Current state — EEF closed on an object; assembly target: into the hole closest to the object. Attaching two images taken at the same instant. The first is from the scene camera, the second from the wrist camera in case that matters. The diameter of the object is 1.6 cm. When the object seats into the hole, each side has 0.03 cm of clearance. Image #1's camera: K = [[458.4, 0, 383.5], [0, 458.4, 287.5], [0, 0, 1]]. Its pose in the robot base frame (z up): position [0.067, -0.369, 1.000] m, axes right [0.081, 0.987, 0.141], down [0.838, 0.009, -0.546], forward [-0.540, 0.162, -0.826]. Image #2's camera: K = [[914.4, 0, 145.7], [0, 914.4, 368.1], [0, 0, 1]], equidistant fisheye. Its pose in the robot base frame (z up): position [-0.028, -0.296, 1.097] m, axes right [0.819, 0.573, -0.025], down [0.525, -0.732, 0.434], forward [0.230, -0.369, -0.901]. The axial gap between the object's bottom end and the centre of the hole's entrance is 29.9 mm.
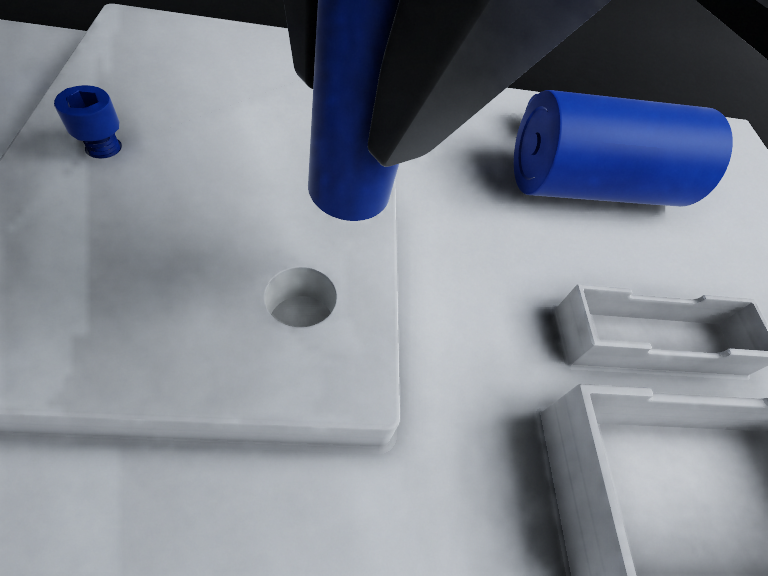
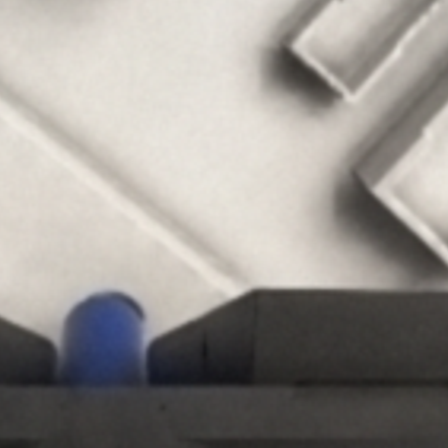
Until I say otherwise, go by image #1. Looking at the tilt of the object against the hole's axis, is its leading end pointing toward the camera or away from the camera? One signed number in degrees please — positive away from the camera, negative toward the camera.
+3
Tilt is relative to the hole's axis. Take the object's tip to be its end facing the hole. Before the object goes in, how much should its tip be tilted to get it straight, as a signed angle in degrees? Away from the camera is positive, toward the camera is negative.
-3°
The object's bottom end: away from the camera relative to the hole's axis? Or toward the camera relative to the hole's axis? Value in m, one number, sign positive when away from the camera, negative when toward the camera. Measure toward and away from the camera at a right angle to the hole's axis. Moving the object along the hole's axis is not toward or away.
+0.0061
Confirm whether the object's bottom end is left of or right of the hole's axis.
Right
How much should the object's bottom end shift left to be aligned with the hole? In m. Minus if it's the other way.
+0.0092
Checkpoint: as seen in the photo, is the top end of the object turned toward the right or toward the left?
right
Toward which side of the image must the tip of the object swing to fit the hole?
Right
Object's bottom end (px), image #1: (349, 190)
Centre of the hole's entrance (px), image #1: (301, 295)
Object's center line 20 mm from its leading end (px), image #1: (363, 104)
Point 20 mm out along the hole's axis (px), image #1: (300, 243)
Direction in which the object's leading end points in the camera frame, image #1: [-0.18, 0.50, 0.85]
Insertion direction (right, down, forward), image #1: [-0.14, 0.55, 0.83]
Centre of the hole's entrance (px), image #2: (109, 325)
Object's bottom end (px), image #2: (102, 334)
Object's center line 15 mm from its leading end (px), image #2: (102, 367)
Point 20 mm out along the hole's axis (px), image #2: (103, 363)
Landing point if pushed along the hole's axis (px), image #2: (111, 280)
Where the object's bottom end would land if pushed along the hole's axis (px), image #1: (339, 276)
